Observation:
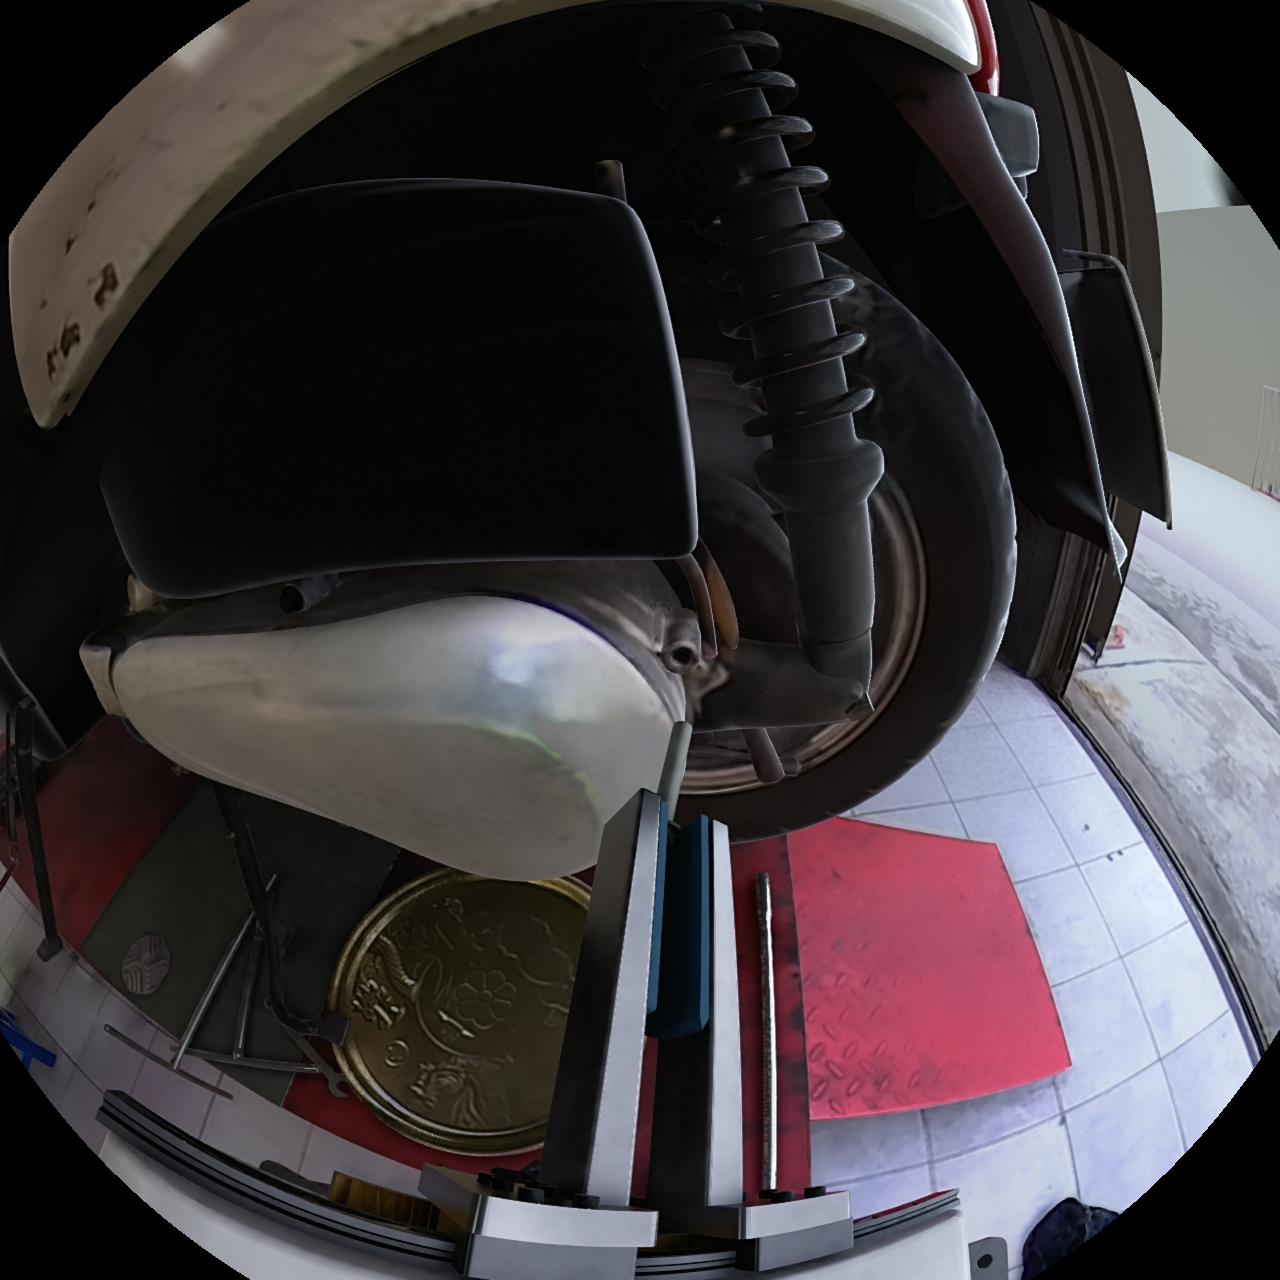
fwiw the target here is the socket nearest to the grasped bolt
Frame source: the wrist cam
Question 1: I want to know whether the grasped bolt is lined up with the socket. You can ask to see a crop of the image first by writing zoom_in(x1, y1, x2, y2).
zoom_in(580, 550, 850, 820)
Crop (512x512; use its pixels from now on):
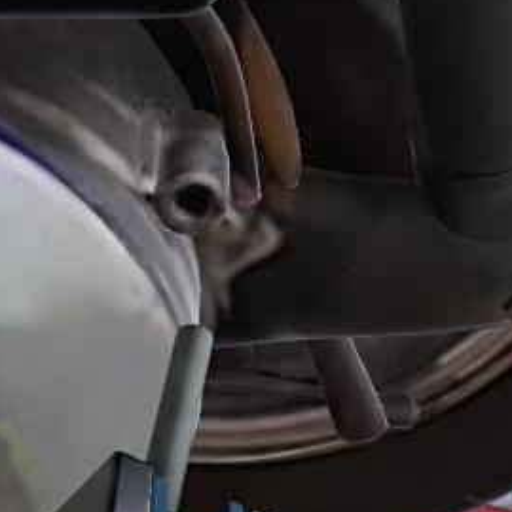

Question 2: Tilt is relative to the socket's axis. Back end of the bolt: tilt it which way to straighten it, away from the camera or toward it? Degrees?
Toward the camera, 14°

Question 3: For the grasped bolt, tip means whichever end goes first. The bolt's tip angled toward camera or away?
toward

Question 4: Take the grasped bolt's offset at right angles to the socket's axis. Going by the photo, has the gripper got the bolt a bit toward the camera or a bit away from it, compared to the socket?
A bit toward the camera, 2.4 mm.

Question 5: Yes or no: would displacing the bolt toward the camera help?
No

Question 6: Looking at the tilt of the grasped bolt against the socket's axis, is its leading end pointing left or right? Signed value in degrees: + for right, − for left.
7

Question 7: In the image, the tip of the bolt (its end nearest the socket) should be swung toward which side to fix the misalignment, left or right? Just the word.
left

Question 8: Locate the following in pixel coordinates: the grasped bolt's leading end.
[195, 333]

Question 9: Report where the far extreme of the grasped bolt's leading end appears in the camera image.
[194, 344]

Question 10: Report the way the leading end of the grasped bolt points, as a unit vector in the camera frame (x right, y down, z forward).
[0.22, -0.69, 0.69]

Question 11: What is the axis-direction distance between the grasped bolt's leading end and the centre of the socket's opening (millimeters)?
40.8 mm

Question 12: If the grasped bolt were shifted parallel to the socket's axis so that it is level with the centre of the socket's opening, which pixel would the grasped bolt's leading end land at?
[202, 195]

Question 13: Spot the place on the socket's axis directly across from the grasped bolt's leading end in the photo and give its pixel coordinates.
[180, 343]

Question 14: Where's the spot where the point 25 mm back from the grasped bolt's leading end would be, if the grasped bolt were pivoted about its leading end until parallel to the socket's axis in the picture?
[187, 448]
